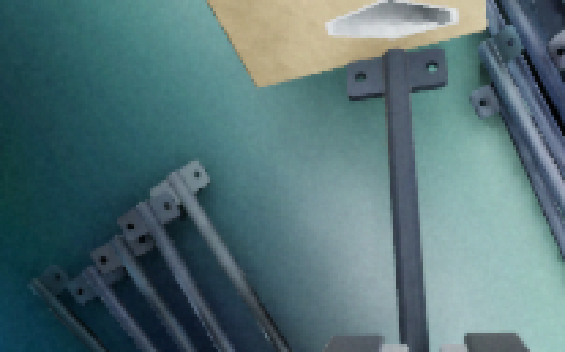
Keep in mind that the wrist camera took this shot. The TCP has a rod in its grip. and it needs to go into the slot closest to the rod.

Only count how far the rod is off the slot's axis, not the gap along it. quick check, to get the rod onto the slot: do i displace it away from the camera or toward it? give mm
toward the camera, 3.6 mm

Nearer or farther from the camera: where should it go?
nearer

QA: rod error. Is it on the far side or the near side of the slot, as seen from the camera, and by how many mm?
Far side, 3.6 mm
